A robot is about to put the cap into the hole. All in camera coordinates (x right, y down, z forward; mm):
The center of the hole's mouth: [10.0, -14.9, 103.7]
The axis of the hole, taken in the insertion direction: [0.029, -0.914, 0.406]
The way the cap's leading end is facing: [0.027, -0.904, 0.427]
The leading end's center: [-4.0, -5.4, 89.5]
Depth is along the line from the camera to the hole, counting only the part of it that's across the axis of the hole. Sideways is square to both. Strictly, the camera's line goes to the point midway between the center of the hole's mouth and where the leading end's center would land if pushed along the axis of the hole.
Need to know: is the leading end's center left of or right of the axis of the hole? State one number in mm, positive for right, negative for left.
-13
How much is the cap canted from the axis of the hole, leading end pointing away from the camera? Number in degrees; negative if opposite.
1
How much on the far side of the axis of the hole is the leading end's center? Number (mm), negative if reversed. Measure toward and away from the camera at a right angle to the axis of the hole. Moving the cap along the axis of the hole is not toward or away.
-9
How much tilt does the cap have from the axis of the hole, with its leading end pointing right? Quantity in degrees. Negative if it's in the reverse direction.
0
